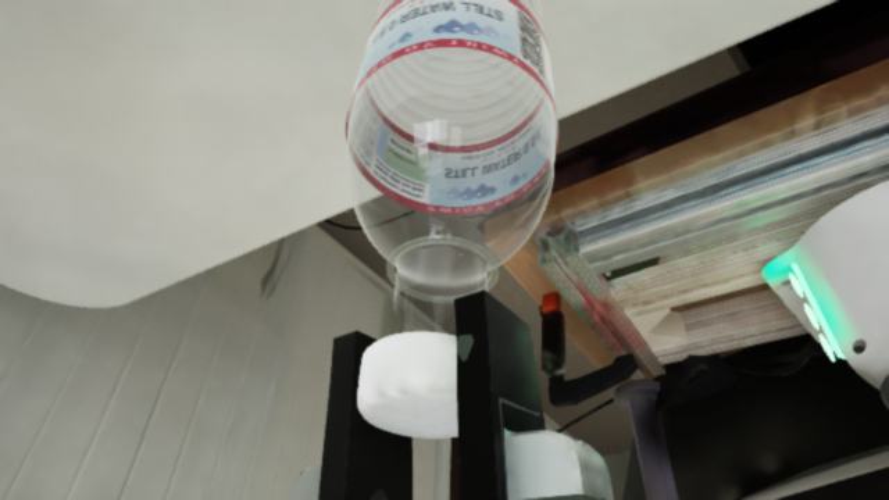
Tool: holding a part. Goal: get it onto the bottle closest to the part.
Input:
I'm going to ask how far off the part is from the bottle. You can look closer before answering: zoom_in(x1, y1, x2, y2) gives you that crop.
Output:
zoom_in(320, 220, 560, 460)
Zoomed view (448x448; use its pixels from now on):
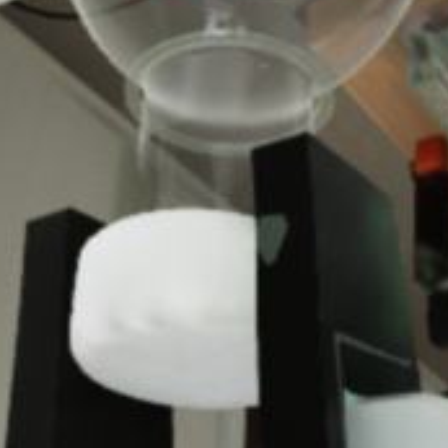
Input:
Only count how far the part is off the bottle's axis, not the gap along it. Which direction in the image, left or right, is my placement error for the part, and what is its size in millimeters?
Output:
Left, 2 mm
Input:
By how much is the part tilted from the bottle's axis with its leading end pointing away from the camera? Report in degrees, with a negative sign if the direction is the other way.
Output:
1
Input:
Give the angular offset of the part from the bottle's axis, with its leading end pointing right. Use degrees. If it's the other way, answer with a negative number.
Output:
1
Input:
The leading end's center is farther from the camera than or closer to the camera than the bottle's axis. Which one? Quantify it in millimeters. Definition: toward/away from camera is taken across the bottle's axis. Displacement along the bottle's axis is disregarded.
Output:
2 mm closer
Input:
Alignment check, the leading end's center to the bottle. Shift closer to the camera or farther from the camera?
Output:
farther
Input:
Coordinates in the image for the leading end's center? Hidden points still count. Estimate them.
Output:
[203, 269]
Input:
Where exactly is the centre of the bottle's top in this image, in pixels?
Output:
[226, 166]
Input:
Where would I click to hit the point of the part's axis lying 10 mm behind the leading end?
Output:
[197, 354]
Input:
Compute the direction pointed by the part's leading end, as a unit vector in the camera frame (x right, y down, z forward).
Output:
[0.05, -0.77, 0.63]
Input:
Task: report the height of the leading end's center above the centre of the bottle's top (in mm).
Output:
15
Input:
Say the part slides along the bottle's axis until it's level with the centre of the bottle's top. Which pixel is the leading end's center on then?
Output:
[210, 157]
